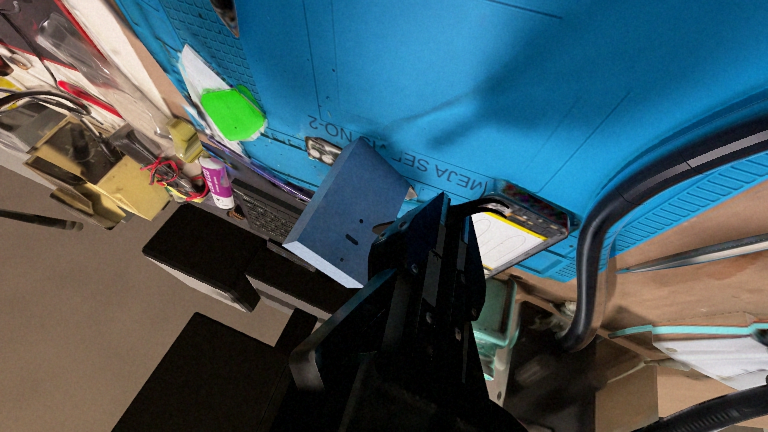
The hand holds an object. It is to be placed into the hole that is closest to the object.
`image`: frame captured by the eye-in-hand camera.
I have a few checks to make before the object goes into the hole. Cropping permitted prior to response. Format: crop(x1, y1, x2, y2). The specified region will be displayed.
crop(310, 210, 410, 310)
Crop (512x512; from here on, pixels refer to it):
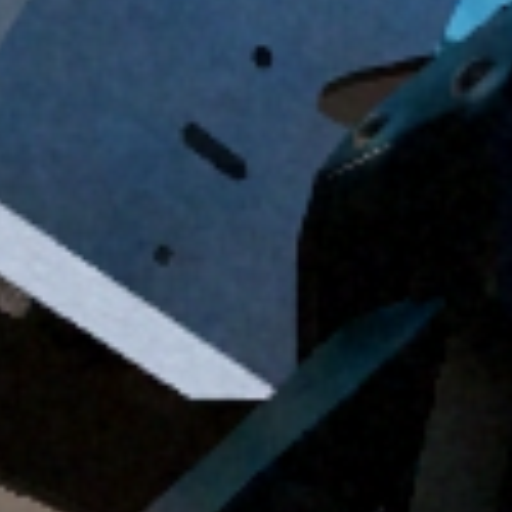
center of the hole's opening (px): (214, 152)
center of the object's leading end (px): (330, 110)
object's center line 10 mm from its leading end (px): (369, 101)
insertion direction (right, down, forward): [-0.62, 0.18, 0.76]
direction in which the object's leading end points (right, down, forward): [-0.56, 0.17, 0.81]
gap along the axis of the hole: 26.8 mm
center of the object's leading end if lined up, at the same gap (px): (318, 130)
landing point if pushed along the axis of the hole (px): (226, 134)
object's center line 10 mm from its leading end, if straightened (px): (373, 100)
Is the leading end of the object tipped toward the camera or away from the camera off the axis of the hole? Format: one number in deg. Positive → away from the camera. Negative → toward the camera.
5
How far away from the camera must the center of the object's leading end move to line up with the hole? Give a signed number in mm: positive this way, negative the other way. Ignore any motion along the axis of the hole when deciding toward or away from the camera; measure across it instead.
-2.9
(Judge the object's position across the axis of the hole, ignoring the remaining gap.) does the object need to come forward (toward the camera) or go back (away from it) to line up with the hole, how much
forward, 2.9 mm
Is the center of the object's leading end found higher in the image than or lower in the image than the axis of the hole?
higher
